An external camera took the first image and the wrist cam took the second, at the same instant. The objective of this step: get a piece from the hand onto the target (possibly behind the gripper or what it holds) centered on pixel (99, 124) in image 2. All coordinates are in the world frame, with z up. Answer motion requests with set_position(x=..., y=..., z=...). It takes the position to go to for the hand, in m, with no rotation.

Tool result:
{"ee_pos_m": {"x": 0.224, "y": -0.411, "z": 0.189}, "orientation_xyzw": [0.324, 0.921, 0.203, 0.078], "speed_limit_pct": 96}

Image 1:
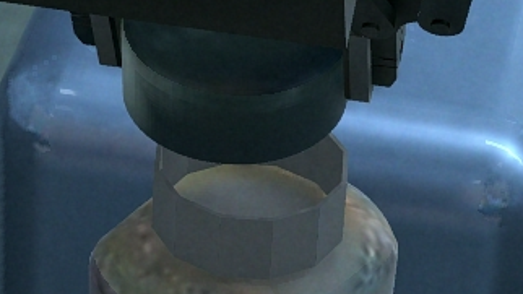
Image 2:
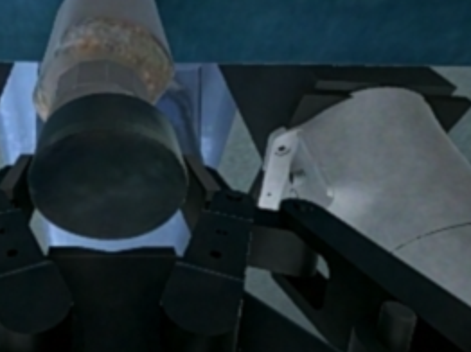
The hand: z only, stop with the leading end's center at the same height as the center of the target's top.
set_position(x=0.224, y=-0.411, z=0.159)
